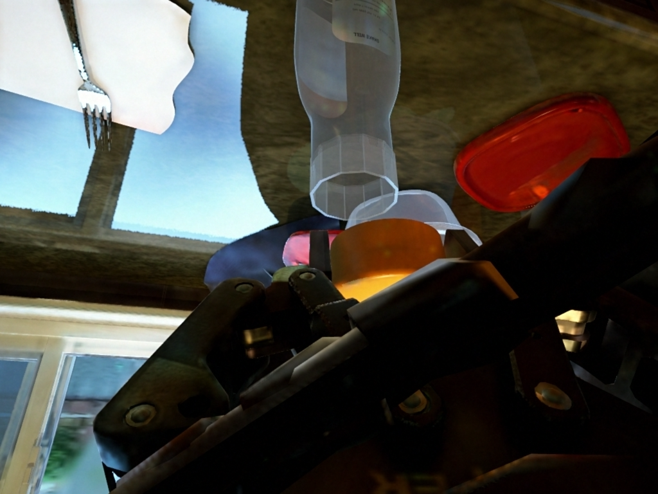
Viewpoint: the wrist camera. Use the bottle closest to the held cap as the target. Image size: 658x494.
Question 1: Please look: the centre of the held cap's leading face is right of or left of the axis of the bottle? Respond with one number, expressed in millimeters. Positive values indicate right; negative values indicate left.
11.9
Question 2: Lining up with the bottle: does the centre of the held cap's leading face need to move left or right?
left
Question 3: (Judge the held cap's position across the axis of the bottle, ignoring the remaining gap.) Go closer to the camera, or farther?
Farther.
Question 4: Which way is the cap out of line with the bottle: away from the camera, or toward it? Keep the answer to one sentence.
It is out of line toward the camera.
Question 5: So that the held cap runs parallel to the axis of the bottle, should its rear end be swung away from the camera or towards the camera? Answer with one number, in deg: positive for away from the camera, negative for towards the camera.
0
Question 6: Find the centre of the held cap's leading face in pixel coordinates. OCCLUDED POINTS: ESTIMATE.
(385, 246)
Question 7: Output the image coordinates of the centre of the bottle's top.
(354, 197)
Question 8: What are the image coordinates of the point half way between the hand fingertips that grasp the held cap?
(384, 249)
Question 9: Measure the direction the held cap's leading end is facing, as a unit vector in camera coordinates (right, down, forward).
[-0.03, -0.89, 0.45]
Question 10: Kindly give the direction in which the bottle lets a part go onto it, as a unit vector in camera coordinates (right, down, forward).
[-0.01, -0.89, 0.46]
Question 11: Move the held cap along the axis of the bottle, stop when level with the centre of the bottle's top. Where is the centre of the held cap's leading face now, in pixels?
(380, 186)
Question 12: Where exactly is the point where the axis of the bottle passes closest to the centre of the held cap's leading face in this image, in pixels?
(356, 255)
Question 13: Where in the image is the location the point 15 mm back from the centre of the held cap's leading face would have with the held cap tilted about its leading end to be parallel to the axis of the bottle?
(387, 280)
